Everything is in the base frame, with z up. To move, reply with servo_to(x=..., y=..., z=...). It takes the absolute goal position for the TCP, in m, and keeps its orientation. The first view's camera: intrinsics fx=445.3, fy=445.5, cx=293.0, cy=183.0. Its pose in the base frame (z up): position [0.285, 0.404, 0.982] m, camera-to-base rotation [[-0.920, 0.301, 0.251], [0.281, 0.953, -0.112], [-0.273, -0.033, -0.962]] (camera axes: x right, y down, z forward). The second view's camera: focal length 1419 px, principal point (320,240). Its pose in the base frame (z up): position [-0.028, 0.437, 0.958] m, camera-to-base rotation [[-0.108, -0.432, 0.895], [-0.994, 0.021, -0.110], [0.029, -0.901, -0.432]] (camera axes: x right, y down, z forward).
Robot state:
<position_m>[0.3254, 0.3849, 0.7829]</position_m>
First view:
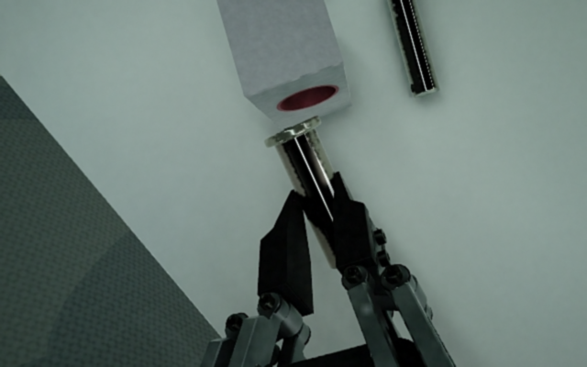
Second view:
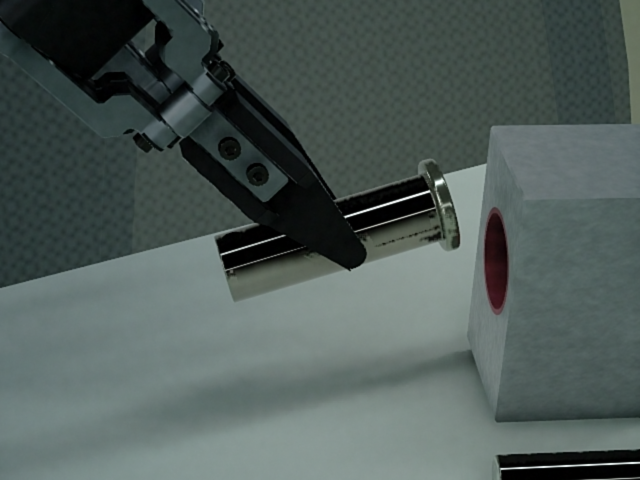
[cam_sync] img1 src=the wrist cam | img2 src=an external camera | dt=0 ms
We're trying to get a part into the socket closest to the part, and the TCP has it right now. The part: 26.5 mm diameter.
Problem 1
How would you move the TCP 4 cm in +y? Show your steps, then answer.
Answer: Now at [0.3254, 0.3849, 0.7829]
Move by [0.0000, 0.0400, 0.0000]
x: 0.3254 + 0.0000 = 0.3254
y: 0.3849 + 0.0400 = 0.4249
z: 0.7829 + 0.0000 = 0.7829
=> servo_to(x=0.3254, y=0.4249, z=0.7829)
